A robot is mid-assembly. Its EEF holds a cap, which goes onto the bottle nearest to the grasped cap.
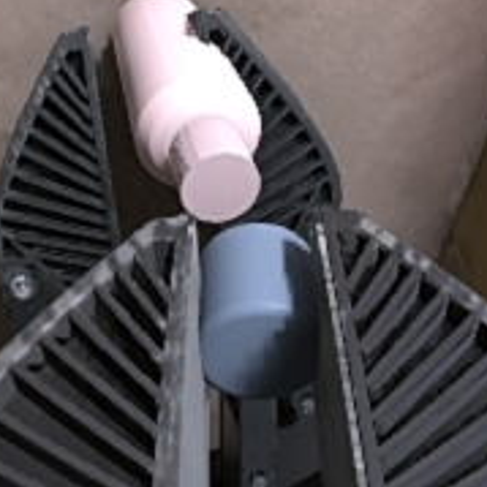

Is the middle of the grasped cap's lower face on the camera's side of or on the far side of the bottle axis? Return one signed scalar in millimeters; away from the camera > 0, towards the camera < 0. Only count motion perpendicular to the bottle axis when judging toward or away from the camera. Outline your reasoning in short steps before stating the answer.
Leading end at [256, 269], bottle at [221, 188]
Gap along the axis ≈ 16.2 mm
Pushed straight on, it lands at [227, 198]
Its miss has a component of 11.2 px away from the camera
Scale that way ≈ 5.71 px/mm
Offset = 11.2 / 5.71 = 2.0 mm
Answer: +2.0
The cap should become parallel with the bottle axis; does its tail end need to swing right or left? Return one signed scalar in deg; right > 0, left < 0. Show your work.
Leading end at [256, 269]
10 mm back along its center line: [259, 325]
If it were straight, that would be at [279, 325]
The difference has a component of 18.2 px left
At about 8.87 px/mm, that's 18.2 / 8.87 = 2.1 mm
Its tail end leans asin(2.1 / 10) = 12° that way, so its leading end points right
Answer: +12
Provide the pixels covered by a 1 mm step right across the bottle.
7.1
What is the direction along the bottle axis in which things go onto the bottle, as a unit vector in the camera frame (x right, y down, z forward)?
[-0.26, -0.66, 0.71]
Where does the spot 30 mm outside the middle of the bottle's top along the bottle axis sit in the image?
[281, 340]
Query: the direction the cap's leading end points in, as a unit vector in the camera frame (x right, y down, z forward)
[-0.04, -0.66, 0.75]
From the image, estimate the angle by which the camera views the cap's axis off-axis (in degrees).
39
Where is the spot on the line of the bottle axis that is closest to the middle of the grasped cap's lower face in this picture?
[249, 260]
